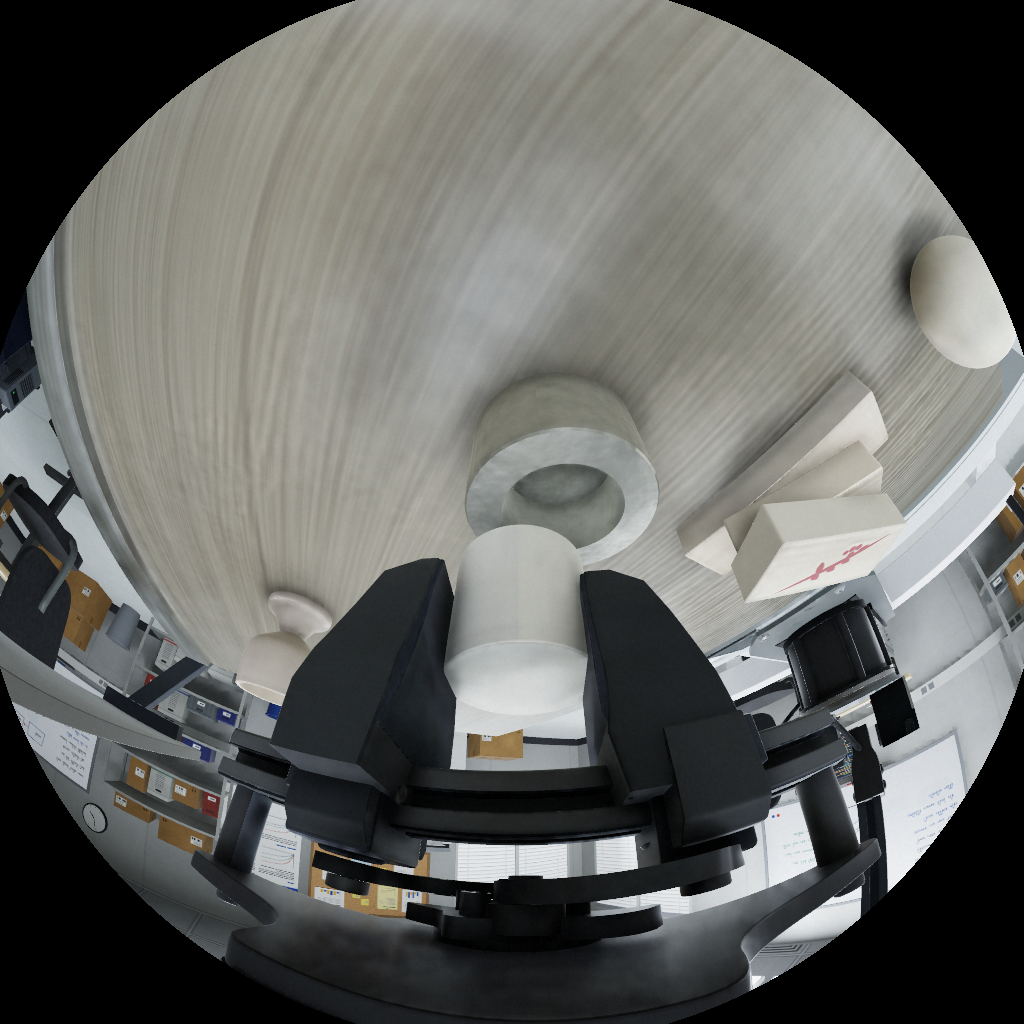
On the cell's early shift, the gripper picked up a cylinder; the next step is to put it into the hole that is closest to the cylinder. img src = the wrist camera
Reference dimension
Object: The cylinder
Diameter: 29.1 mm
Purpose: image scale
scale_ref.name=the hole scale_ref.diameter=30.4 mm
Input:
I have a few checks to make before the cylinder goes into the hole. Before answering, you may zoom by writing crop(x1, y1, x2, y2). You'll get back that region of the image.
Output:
crop(380, 410, 750, 780)
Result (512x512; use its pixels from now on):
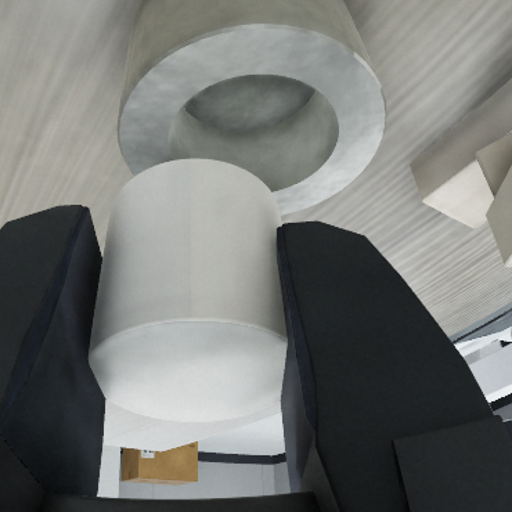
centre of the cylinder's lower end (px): (194, 224)

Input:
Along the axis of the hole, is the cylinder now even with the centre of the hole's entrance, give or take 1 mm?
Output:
no

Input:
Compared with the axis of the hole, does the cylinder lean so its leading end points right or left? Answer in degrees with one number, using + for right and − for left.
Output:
-1

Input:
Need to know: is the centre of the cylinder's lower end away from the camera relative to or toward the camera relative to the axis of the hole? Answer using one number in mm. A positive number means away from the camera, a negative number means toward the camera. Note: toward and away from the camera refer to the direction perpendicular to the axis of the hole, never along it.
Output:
7
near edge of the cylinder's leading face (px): (186, 157)
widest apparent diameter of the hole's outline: 171 px
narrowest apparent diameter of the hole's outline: 119 px
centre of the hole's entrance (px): (254, 141)
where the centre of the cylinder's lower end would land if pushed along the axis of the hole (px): (194, 169)
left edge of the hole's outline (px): (168, 147)

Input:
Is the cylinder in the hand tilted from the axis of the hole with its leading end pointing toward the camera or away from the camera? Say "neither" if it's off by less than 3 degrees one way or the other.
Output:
away
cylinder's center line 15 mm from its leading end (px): (195, 294)
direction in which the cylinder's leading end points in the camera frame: [0.01, -0.58, 0.81]
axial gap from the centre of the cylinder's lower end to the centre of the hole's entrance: 12 mm
